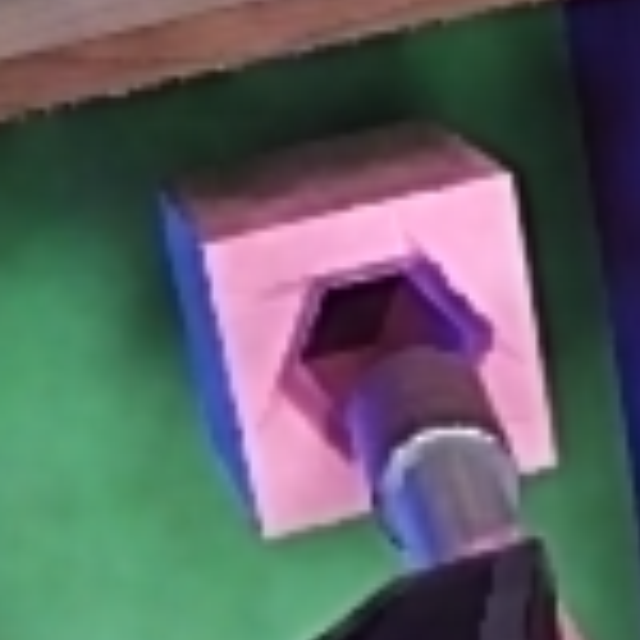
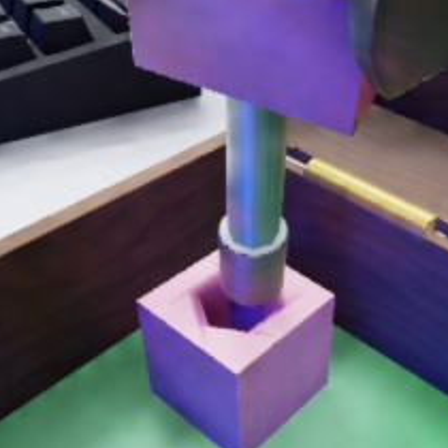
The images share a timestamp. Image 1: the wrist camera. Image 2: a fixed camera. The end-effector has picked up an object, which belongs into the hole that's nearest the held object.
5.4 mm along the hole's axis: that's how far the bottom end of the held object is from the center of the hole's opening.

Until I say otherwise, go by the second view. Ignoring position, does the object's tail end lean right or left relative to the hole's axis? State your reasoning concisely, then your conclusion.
Leading end at (251, 280)
50 mm back along its center line: (260, 38)
If it were straight, that would be at (246, 3)
The difference has a component of 12.0 px right
At about 7.81 px/mm, that's 12.0 / 7.81 = 1.5 mm
Its tail end leans asin(1.5 / 50) = 2° that way, so its leading end points left
Final answer: right

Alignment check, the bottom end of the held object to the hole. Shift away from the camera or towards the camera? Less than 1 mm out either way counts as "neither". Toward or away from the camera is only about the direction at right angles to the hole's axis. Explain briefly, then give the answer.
The second view: leading end at (251, 280), hole at (237, 297)
The first view: leading end at (418, 408), hole at (385, 358)
Let g be the gap along the axis, d the offset away from the second view's camera, and s the offset to the right in the second view
s ≈ 2.7 mm
In the second view it looks 2.8 mm out along the axis: 0.73 g + 0.69 d - 0.01 s = 2.8
In the first view it looks -0.6 mm across the axis (right is positive): 0.95 d + 0.31 s = -0.6
Solving: g = 5.3 mm, d = -1.5 mm
Final answer: away

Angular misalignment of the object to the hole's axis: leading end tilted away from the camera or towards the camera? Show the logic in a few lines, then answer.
If it were straight, the object would be seen about 48° from end-on
It's seen about 37° from end-on
Its tail end leans 48 - 37 = 11° towards the camera, so its leading end points away from the camera
Final answer: away

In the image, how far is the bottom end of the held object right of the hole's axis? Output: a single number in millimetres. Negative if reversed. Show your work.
Leading end at (251, 280), hole at (237, 297)
Gap along the axis ≈ 5.4 mm
Pushed straight in, it lands at (252, 302)
Its miss has a component of 14.9 px right
Scale that way ≈ 5.47 px/mm
Offset = 14.9 / 5.47 = 2.7 mm
Final answer: 2.7
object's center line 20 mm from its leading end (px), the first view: (464, 537)
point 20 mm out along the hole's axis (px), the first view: (449, 434)
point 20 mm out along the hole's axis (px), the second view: (233, 210)
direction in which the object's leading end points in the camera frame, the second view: [-0.12, 0.66, 0.74]
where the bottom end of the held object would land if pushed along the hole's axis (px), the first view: (402, 389)
